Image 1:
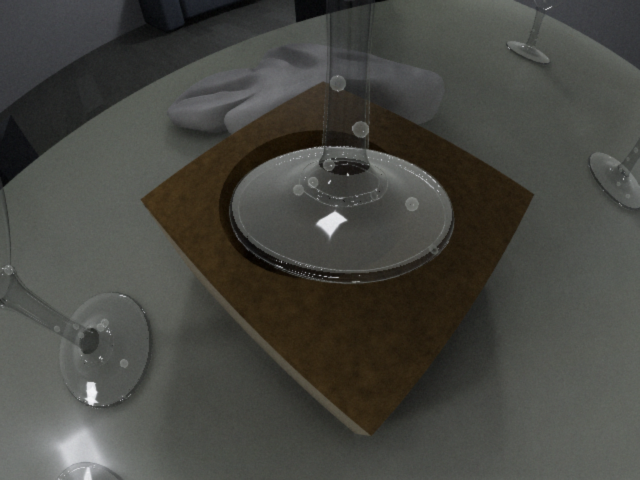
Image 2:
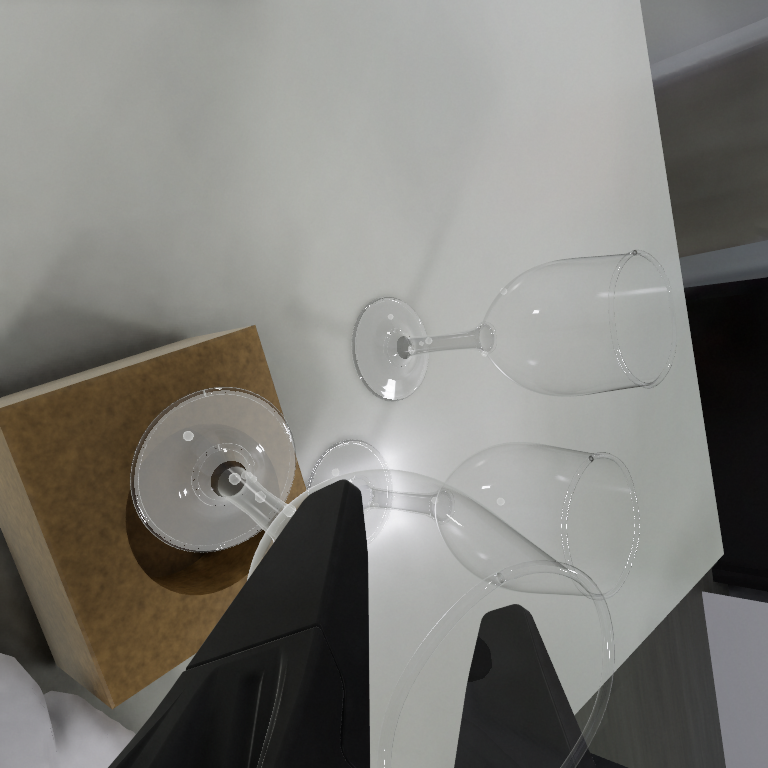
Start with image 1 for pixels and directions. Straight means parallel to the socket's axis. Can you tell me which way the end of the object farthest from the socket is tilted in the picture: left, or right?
Right
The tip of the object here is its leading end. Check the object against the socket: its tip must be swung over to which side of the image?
Right
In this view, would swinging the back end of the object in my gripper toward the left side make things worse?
No
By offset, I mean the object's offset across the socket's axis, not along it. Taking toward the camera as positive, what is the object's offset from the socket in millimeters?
11.5 mm
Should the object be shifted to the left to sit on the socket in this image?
Yes
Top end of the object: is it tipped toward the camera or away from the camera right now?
away
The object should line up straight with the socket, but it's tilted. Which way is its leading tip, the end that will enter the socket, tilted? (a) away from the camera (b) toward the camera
b
